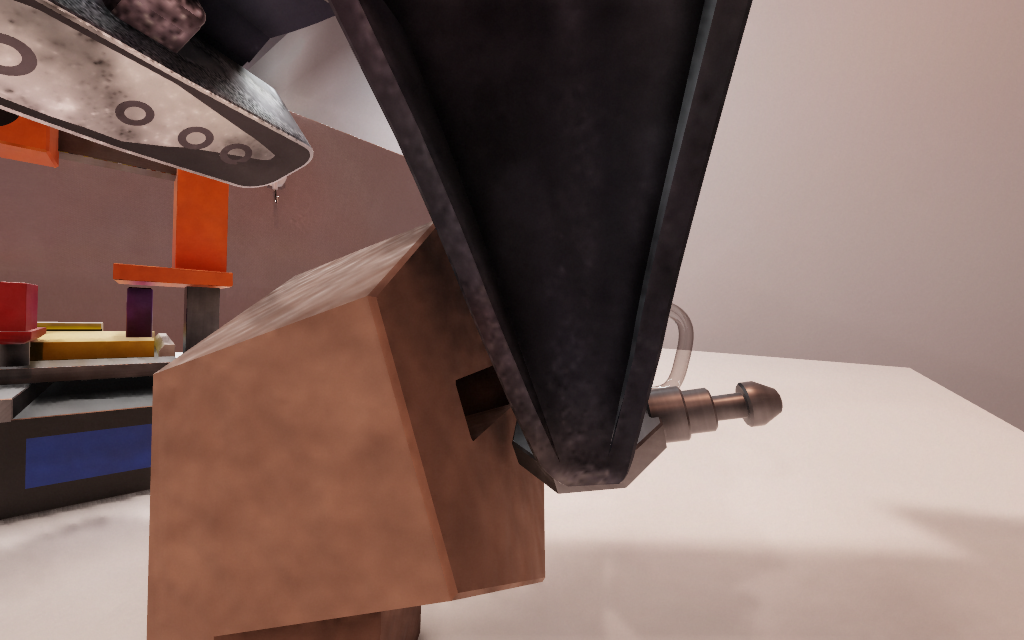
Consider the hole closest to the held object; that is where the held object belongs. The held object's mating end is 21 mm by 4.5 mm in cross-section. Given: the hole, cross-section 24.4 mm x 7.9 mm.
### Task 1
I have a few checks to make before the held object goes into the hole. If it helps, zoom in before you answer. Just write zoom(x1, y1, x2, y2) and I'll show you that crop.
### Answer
zoom(350, 70, 920, 640)
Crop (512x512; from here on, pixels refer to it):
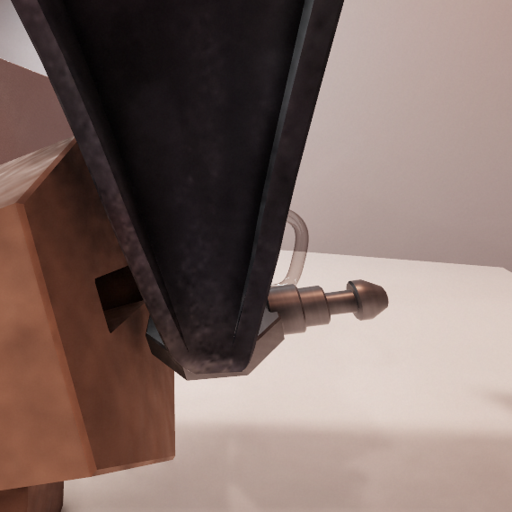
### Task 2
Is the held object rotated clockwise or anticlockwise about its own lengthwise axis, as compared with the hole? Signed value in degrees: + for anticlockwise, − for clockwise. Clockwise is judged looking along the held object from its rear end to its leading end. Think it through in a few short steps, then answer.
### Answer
Across its leading end, its midline runs from (148, 316) to (155, 336)
Matched to the hole, that would run from (149, 313) to (154, 339)
So it's rolled about 25° anticlockwise
=> 25
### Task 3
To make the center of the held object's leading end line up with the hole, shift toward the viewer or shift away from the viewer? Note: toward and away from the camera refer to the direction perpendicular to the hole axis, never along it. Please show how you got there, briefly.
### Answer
Leading end at (151, 326), hole at (126, 290)
Gap along the axis ≈ 2.1 mm
Pushed straight in, it lands at (140, 329)
Its miss has a component of 4.4 px away from the viewer
Scale that way ≈ 1.83 px/mm
Offset = 4.4 / 1.83 = 2.4 mm
=> toward
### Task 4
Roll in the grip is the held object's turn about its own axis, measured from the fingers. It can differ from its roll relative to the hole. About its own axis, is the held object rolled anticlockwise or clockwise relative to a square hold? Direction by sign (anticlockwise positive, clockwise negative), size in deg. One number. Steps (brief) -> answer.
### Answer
Across its leading end, its midline runs from (148, 316) to (155, 336)
Square in the fingers, that would run from (149, 313) to (154, 339)
So it's rolled about 24° anticlockwise
=> 24
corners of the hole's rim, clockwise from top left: (93, 279), (138, 261), (149, 298), (109, 334)
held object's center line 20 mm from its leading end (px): (270, 311)
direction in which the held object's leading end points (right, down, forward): [-0.95, 0.19, 0.24]
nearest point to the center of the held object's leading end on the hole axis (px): (138, 287)
